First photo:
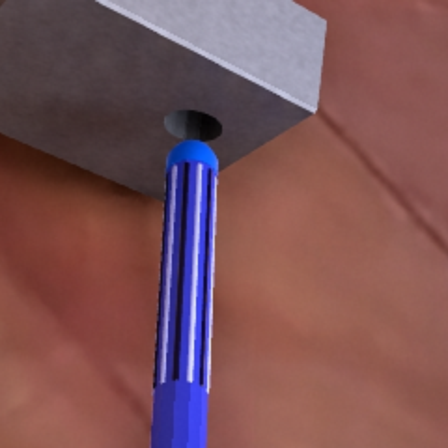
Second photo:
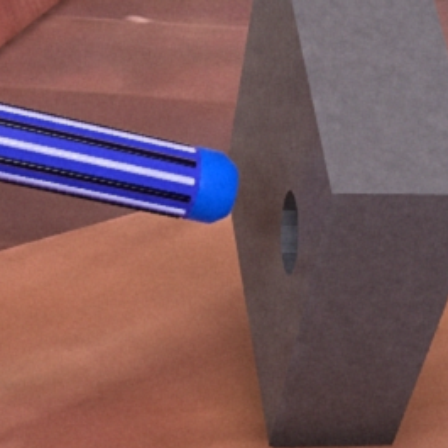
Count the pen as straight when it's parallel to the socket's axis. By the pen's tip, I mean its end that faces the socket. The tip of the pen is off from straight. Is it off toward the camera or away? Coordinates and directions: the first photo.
away

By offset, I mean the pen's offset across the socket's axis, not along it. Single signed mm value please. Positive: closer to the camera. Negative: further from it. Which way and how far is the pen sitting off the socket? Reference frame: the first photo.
4.2

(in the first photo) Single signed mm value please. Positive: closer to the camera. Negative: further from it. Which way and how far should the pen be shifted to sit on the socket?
-4.2

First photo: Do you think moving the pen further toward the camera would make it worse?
Yes

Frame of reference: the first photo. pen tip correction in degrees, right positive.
4

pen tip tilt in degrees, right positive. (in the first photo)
-4

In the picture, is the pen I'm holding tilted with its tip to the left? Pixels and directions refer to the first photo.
Yes
